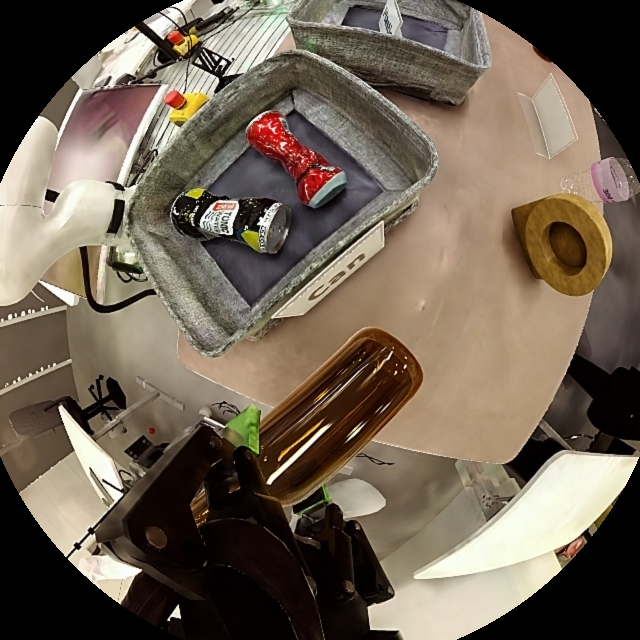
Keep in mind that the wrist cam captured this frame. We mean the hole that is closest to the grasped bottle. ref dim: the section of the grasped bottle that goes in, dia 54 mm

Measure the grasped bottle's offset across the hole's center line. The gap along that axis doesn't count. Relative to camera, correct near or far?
Near

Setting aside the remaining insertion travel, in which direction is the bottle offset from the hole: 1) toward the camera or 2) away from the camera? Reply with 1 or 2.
2

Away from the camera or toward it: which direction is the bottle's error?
Away from the camera.

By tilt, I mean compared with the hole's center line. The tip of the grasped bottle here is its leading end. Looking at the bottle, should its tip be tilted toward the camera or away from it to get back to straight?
toward

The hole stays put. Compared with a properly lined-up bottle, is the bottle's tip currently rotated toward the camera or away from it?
The tip is rotated 8.2° away from the camera.

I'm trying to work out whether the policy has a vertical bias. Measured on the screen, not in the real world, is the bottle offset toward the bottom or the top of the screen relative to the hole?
Top

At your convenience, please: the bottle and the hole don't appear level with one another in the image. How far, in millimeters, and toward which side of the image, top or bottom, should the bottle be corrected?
Toward the bottom, 10.6 mm

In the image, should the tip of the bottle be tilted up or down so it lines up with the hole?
down
